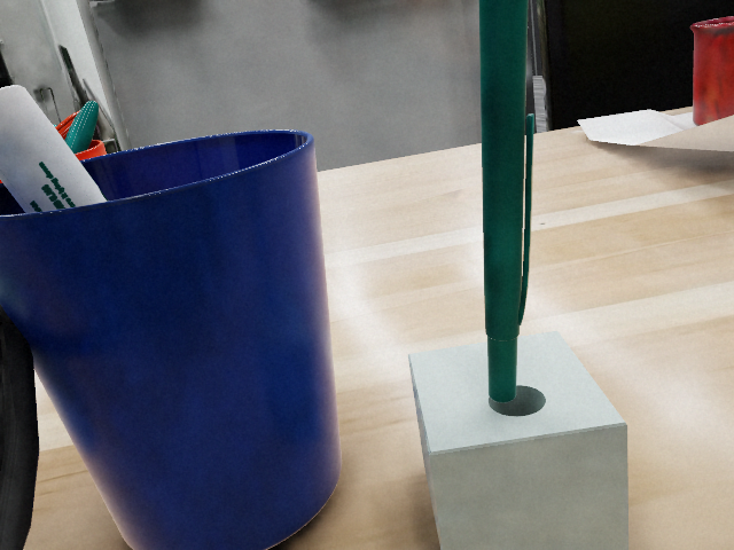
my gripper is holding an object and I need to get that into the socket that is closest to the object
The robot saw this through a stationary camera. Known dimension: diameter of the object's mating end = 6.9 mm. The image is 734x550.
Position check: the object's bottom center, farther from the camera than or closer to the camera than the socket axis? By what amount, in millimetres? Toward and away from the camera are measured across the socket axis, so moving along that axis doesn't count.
Closer, 0.8 mm

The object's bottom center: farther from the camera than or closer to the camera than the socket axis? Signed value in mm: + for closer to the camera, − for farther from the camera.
0.8

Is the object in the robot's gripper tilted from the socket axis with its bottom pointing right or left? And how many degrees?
Left, 5°

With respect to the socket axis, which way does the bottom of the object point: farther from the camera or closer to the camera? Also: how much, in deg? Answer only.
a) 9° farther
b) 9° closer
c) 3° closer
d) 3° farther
d

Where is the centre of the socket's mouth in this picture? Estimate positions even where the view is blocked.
(516, 400)

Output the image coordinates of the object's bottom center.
(502, 396)

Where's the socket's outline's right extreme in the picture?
(545, 399)

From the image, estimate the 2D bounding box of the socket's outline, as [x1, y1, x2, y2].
[488, 385, 545, 416]

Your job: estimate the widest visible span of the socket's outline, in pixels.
58 px

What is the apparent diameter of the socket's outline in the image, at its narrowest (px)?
31 px

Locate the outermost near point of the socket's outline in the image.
(518, 416)

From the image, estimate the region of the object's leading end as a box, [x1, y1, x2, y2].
[488, 388, 516, 404]

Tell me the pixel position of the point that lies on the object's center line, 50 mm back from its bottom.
(503, 174)

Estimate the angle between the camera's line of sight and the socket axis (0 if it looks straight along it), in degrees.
57°

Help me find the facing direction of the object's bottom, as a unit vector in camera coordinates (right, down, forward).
[0.08, 0.91, 0.41]

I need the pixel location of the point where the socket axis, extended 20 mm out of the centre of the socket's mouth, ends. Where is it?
(510, 318)

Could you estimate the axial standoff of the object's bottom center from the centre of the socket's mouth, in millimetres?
1.8 mm

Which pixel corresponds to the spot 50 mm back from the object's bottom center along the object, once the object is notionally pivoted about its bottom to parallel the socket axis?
(481, 172)

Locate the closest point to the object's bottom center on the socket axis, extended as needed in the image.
(516, 393)

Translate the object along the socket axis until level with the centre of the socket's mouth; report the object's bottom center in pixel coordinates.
(502, 402)
